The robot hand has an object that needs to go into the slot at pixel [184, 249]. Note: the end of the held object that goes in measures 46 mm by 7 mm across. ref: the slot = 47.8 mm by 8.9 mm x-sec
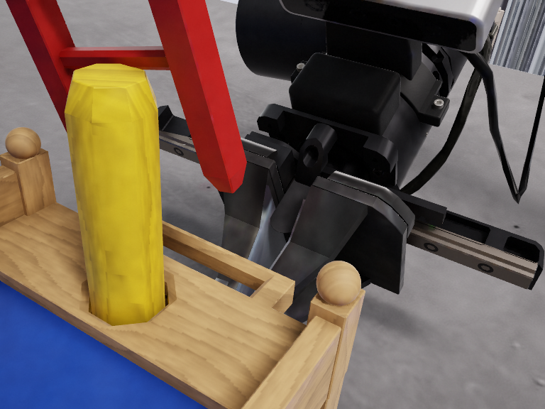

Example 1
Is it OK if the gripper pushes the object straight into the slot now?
No. Swing the object's tail end 16° to the right, pivoting on its leading end. Move the object 4.9 mm to the right and 6.6 mm further from the camera. Then push it straight in.
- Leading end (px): (162, 177)
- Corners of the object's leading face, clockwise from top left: (91, 172), (104, 163), (245, 183), (233, 195)
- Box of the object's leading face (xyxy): [91, 163, 245, 195]
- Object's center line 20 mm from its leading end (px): (133, 98)
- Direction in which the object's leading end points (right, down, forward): [0.19, 0.81, 0.55]
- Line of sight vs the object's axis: 62°
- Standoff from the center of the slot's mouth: 26.3 mm
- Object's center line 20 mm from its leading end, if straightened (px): (160, 96)
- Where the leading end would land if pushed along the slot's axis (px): (165, 265)
